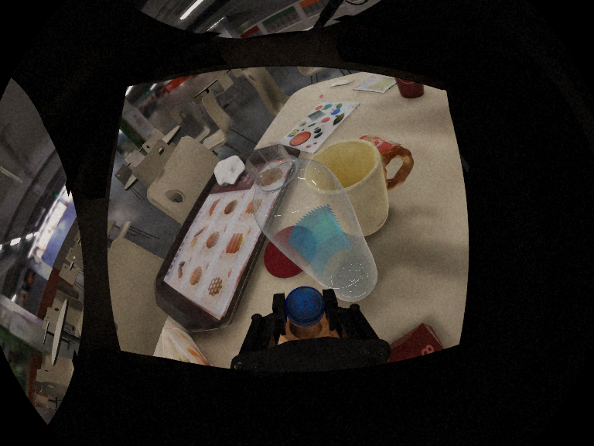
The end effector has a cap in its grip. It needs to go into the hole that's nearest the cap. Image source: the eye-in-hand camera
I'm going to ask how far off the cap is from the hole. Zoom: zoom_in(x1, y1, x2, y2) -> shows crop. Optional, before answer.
zoom_in(250, 260, 350, 360)
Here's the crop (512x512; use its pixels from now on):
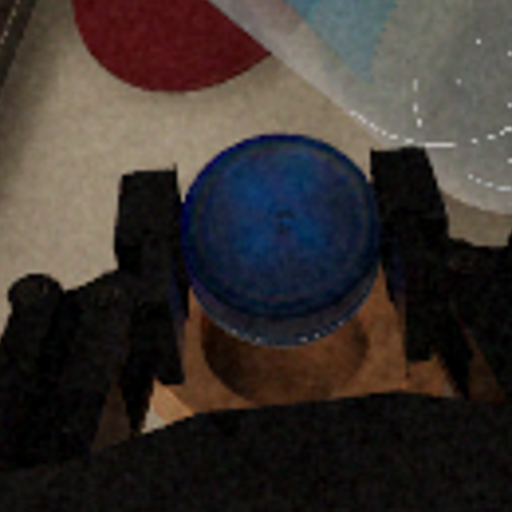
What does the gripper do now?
Tilt the cap's tail end 7° to the far side, pivoting on its leading end. Move the cap 2.1 mm to the far side. Then guide it straight in.
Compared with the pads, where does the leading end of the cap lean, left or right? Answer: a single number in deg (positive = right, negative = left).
0
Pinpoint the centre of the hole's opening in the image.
(285, 329)
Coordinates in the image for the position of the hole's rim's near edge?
(287, 407)
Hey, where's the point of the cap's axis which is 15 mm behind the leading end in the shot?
(280, 224)
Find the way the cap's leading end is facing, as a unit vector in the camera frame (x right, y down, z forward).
[0.05, 0.68, 0.74]
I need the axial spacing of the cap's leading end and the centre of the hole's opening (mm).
34.8 mm
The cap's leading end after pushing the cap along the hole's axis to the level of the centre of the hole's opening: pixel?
(284, 339)
